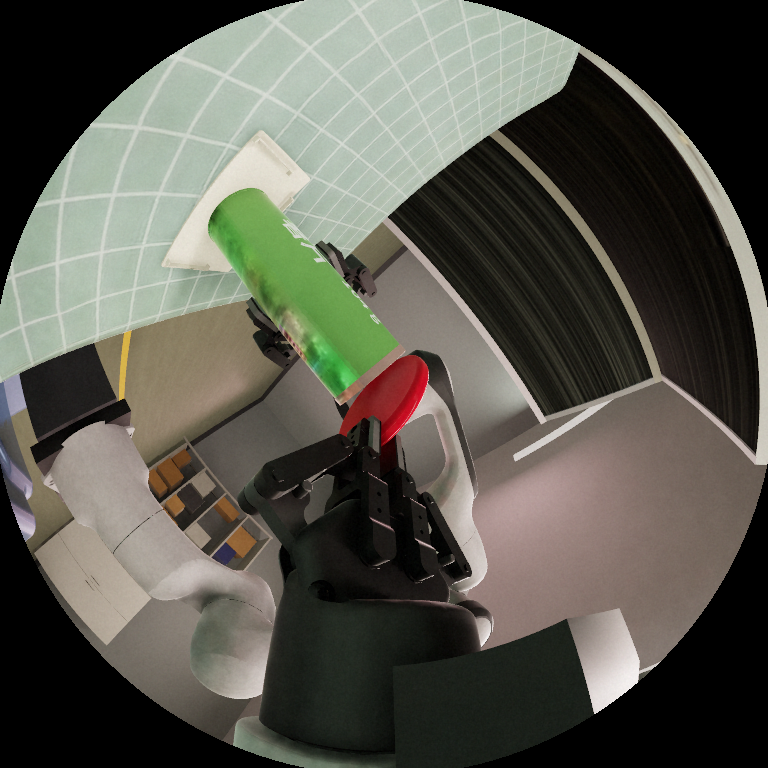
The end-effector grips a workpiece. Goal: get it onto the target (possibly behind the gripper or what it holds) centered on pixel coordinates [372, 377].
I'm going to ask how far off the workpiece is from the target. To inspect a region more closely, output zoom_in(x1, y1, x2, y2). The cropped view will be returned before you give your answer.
zoom_in(290, 300, 460, 470)
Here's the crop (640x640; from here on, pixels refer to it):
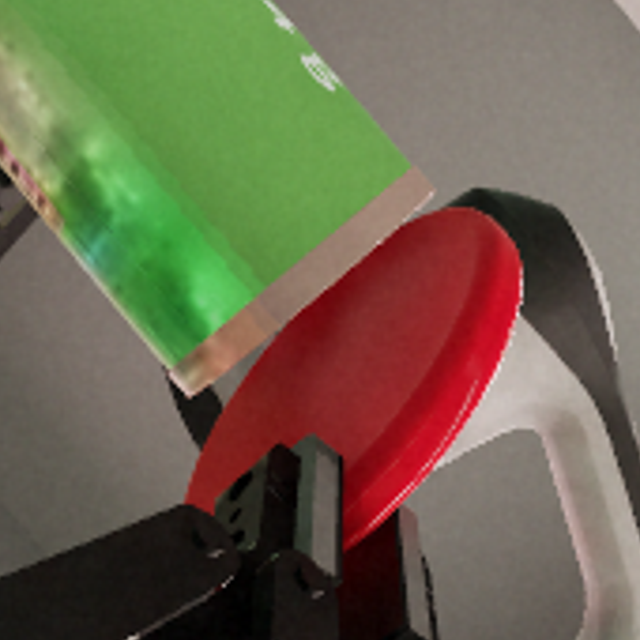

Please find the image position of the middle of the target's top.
(311, 293)

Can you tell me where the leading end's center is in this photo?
(320, 373)

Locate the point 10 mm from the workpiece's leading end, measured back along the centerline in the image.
(353, 400)

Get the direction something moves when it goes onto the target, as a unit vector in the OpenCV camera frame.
[-0.64, -0.76, -0.08]

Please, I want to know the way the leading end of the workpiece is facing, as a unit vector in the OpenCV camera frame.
[-0.72, -0.62, -0.32]

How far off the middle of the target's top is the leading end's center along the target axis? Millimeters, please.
14.5 mm

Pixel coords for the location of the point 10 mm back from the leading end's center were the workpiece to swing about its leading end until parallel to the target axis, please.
(350, 408)

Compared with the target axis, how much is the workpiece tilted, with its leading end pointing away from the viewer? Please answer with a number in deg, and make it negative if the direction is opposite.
-14

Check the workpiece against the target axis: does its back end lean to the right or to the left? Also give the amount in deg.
9° right

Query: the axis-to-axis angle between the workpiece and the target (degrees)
16
